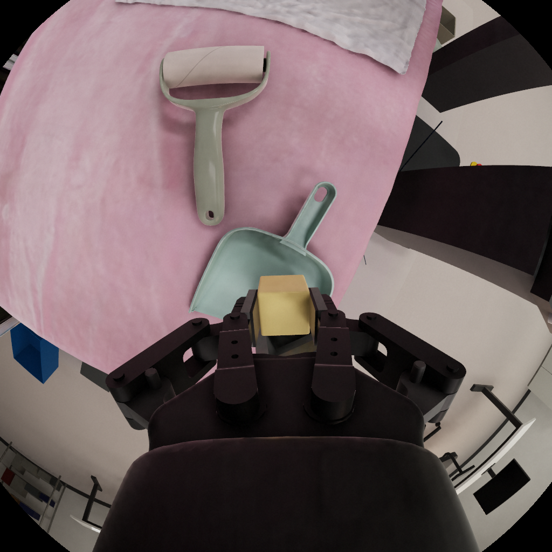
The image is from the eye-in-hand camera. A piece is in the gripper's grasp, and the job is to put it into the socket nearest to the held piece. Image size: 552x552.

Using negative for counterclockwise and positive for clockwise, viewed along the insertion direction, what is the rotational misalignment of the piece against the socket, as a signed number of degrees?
+7°
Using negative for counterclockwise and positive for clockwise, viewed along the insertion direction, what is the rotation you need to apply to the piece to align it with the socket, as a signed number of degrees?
-7°
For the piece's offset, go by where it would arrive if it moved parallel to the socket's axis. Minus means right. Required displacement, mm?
2.1 mm
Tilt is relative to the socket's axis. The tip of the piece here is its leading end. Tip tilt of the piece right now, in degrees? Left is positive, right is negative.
+22°
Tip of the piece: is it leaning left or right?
Left.
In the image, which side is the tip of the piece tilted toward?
Left
